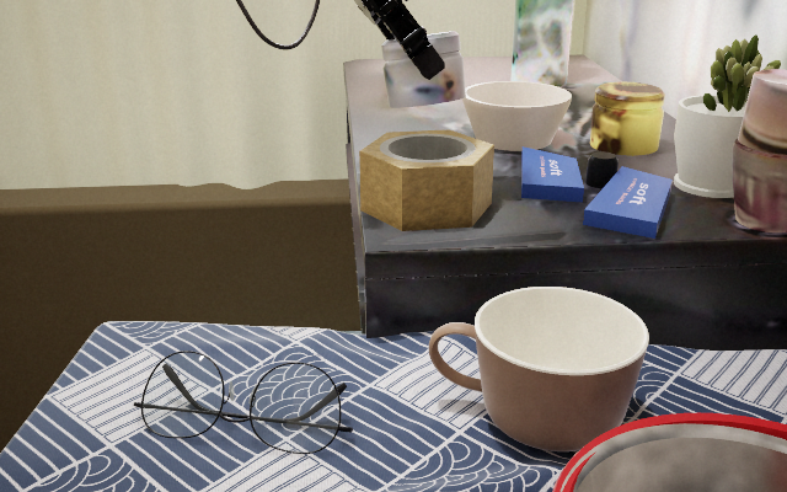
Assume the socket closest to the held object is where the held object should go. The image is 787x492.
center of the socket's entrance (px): (427, 147)
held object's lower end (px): (427, 101)
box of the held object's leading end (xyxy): [389, 95, 466, 107]
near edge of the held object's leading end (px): (426, 105)
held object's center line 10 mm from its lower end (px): (426, 88)
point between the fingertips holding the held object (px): (429, 71)
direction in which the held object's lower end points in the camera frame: [0.13, 0.96, 0.25]
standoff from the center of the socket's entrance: 37 mm
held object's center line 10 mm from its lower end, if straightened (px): (427, 88)
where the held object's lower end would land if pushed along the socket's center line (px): (427, 147)

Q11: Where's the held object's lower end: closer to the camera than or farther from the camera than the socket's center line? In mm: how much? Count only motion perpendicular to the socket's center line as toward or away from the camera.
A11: Unclear from this view: somewhere between 9 mm closer and 5 mm farther. A closer look or another angle would help.

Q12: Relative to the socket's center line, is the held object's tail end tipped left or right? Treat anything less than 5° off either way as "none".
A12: left

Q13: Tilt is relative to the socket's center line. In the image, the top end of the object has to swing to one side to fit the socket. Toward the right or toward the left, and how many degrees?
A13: Toward the right, 8°

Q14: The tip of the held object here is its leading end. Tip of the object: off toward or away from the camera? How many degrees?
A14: Toward, 9°

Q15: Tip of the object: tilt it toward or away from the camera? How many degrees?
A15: Away, 9°
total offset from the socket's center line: 1 mm
